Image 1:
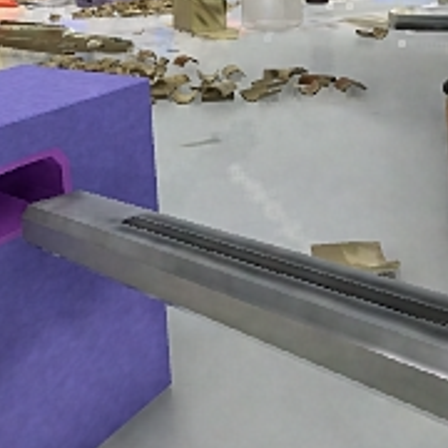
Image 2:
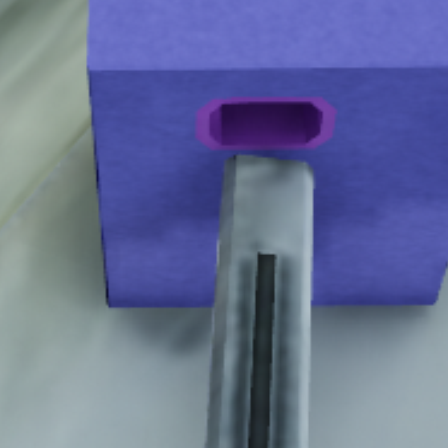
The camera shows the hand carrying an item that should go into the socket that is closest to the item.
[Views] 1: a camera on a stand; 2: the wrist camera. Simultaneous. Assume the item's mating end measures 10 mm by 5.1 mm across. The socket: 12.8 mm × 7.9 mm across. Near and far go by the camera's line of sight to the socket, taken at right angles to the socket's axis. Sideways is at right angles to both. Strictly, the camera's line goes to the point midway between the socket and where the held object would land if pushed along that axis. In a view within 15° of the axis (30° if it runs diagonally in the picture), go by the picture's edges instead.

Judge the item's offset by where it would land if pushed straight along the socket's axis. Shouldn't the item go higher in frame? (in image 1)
Yes
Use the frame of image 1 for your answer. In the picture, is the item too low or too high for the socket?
It's too low in the picture.
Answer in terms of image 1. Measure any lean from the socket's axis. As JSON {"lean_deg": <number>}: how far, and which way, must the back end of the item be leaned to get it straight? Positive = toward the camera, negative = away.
{"lean_deg": -6}
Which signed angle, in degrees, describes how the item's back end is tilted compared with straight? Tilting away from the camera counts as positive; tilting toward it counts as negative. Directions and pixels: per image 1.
-6°
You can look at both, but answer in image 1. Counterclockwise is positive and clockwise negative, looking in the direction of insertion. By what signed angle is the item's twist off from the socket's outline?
-5°
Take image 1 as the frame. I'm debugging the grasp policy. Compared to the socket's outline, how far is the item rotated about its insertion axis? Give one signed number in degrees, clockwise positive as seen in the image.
5°
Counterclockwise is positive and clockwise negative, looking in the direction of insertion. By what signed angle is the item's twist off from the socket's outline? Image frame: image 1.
-5°
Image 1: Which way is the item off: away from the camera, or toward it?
away
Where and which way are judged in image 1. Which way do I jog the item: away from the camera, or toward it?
toward
